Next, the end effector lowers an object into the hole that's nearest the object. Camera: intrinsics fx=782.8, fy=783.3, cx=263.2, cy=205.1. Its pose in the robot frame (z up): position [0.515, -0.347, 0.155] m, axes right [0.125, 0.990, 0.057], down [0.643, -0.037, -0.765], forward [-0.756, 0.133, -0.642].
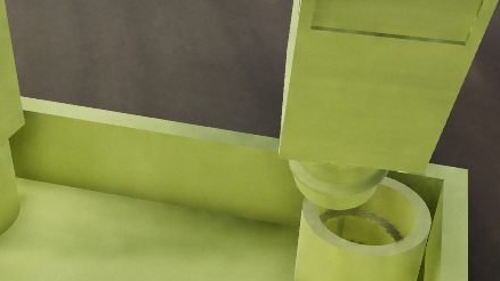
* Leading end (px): (335, 175)
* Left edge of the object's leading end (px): (293, 166)
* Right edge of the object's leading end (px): (378, 183)
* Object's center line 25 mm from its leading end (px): (352, 109)
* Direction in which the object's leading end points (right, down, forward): [-0.07, 0.53, 0.85]
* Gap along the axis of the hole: 0.010 m
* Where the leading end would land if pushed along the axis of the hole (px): (330, 208)

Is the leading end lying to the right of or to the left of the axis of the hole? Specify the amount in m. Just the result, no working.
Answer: 0.009 m left

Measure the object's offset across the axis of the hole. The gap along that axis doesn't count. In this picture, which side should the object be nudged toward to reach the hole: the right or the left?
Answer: It should be nudged toward the right.

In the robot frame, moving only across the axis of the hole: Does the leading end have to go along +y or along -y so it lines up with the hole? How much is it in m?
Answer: 0.009 m +y

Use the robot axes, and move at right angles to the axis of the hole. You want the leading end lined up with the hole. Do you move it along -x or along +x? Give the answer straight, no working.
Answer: +x

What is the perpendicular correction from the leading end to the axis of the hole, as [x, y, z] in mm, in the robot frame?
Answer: [1.9, 8.7, 0.0]

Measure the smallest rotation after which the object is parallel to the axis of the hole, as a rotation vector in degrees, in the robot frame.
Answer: [-1, -18, 0]

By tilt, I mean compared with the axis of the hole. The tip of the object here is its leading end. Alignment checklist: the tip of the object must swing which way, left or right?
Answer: right

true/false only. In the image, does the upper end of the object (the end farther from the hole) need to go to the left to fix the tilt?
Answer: true

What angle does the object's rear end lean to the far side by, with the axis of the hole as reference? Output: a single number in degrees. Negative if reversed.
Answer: -17.7
